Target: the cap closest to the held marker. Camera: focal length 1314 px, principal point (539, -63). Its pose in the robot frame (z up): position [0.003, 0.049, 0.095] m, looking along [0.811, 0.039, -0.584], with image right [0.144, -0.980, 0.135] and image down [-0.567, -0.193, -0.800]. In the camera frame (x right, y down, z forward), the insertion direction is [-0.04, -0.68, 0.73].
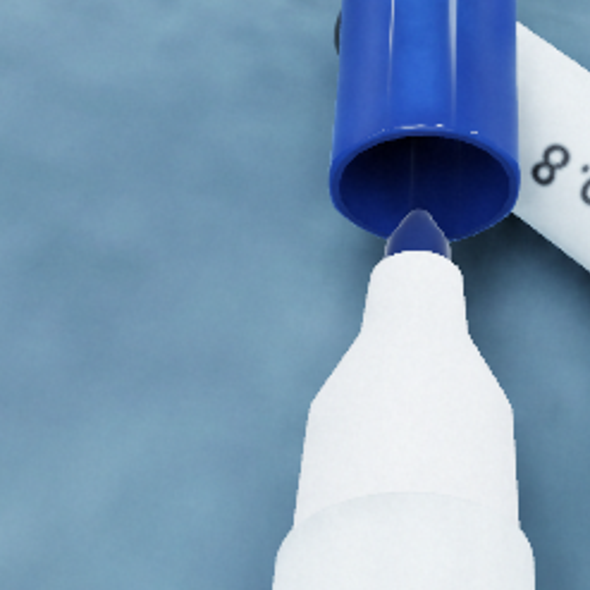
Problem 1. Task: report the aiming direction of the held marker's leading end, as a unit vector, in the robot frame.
[0.98, 0.19, -0.01]
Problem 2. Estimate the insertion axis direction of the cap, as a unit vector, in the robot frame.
[0.97, 0.20, 0.11]
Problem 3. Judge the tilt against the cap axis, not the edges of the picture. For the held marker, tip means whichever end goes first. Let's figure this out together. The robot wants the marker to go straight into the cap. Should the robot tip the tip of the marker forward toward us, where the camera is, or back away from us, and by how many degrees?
Forward toward us, 7 degrees.
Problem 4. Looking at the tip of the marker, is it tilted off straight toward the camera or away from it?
Away
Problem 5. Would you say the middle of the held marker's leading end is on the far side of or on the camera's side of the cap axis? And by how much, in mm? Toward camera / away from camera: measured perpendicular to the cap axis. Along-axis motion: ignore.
2.0 mm to the camera's side
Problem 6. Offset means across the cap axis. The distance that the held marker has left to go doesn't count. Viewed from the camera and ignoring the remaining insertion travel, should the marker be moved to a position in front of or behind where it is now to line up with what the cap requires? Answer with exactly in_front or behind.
behind
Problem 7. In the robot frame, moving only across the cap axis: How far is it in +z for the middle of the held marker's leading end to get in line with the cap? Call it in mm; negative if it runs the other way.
-2.0
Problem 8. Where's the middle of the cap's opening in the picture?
(424, 189)
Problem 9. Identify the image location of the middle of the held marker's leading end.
(418, 216)
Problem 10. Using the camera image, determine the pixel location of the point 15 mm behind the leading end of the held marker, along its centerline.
(412, 394)
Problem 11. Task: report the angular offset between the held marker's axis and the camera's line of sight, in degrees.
48
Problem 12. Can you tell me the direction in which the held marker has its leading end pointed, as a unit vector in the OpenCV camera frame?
[-0.05, -0.58, 0.81]
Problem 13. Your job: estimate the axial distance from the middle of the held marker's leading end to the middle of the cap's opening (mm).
3.9
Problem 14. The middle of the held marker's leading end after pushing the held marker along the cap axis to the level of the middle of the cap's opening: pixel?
(419, 173)
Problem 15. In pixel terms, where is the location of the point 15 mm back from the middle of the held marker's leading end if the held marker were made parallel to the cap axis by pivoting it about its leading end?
(413, 410)
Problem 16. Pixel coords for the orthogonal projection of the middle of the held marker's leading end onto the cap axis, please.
(423, 232)
